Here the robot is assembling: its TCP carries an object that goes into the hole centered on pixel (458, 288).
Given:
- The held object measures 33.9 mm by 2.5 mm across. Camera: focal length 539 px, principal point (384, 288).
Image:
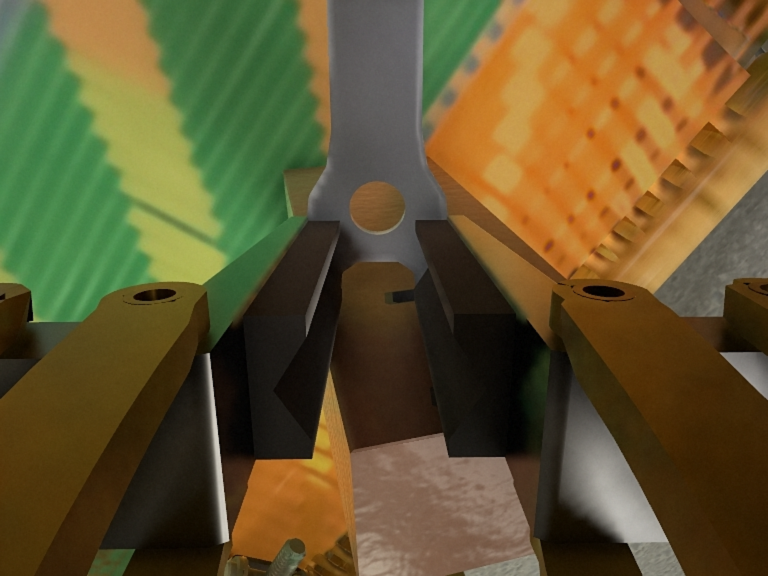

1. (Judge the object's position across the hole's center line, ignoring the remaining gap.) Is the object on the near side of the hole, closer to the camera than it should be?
Yes

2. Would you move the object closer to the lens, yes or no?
No

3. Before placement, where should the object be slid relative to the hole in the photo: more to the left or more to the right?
It should be slid more to the right.

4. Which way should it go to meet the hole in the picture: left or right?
Right

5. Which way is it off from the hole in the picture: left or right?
Left

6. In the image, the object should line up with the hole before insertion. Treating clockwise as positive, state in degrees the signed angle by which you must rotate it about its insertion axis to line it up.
-12.8°
